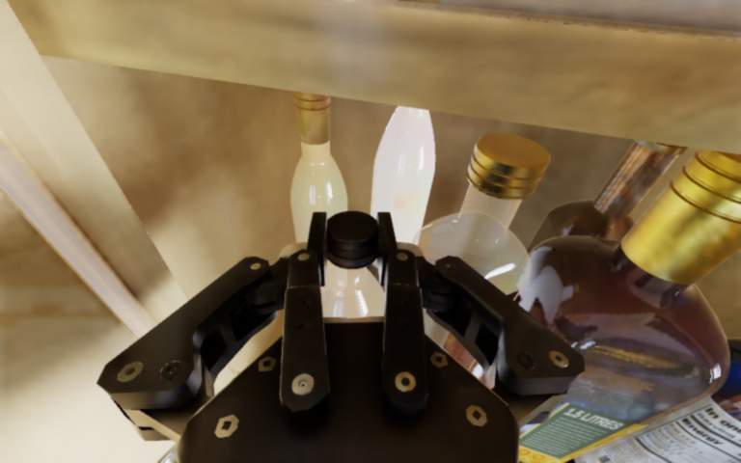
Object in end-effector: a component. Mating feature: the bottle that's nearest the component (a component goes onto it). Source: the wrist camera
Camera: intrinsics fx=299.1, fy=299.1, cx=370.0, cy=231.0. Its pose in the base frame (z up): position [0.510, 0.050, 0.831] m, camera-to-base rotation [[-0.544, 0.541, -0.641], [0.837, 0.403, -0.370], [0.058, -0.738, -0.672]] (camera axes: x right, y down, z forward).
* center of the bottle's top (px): (345, 253)
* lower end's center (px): (352, 251)
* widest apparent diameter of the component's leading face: 52 px
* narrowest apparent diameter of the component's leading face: 33 px
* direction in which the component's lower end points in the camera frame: [-0.04, 0.81, 0.58]
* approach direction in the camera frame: [-0.06, 0.74, 0.67]
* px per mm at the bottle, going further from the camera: 1.3
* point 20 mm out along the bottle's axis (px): (346, 228)
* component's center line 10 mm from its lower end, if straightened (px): (352, 239)
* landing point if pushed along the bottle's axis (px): (351, 256)
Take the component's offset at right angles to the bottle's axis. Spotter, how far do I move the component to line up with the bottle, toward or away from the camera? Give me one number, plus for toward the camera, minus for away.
-1.8 mm
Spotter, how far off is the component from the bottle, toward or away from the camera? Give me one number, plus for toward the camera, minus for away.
+1.8 mm
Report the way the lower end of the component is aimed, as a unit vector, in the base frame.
[0.09, 0.08, -0.99]
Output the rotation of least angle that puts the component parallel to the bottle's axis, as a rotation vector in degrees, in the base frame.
[-4, 5, 0]
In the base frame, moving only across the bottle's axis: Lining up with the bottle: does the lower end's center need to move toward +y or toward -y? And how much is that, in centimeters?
0.39 cm -y
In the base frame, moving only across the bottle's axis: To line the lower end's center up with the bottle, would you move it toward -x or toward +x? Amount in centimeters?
0.06 cm +x
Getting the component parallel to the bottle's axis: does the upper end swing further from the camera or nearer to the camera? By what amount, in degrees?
7° nearer
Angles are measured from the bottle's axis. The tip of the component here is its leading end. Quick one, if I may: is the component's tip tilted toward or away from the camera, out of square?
Toward
